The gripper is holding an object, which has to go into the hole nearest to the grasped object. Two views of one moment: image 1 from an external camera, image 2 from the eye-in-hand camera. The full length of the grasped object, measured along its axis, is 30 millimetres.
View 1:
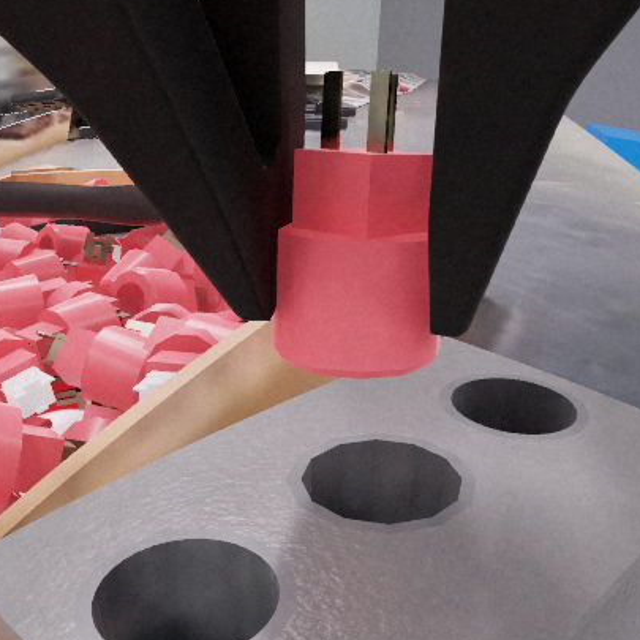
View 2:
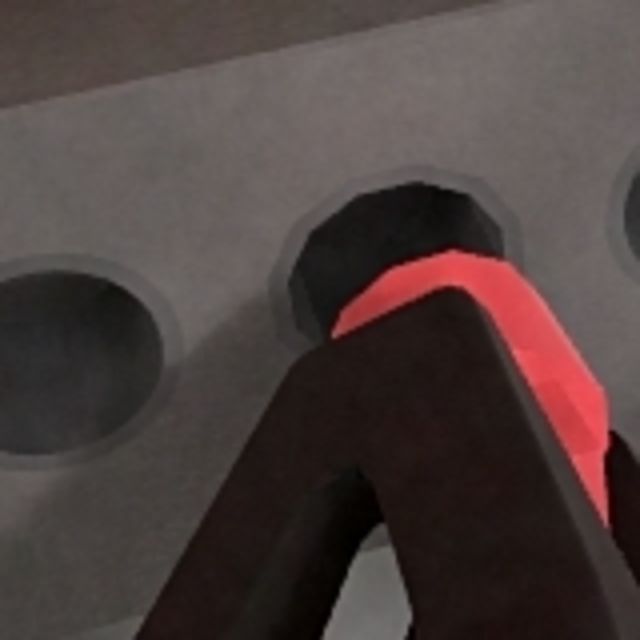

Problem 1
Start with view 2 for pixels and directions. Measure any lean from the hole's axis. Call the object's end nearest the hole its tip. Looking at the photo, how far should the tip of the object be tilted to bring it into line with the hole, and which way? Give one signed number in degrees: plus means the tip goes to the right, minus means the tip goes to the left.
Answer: 4°

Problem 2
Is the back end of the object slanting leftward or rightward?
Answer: It slants rightward.

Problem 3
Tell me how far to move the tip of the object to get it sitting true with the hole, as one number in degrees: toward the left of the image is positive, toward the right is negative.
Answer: -4°

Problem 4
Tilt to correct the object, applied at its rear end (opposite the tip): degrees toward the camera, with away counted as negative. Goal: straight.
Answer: -2°

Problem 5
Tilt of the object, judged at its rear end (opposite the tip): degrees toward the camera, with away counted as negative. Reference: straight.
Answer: 2°

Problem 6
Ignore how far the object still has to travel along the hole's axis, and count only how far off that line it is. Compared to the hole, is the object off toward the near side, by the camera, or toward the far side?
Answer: Toward the near side, 4.0 mm.
